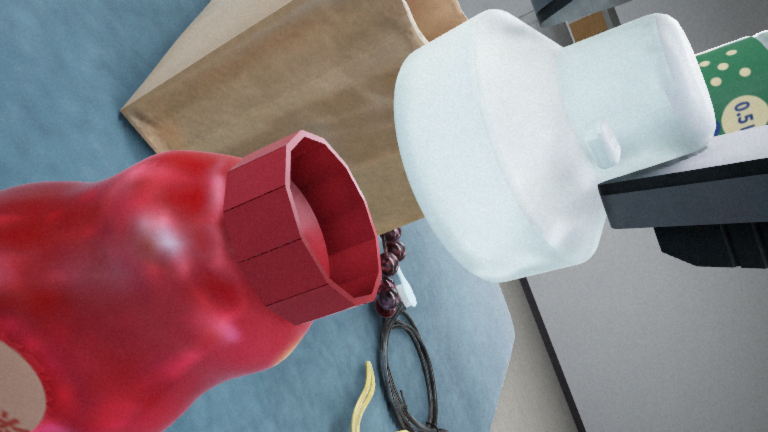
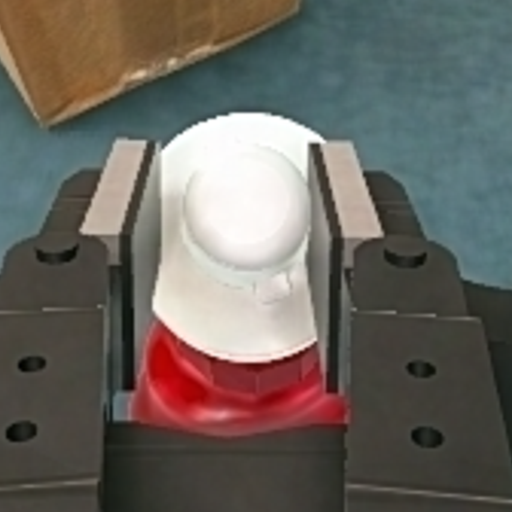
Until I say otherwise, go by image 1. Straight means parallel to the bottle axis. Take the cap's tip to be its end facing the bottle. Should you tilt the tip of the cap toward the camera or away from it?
toward
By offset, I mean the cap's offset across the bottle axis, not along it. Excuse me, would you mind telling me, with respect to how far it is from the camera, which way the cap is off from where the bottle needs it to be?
Too near the camera
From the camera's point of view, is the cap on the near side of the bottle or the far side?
The near side.
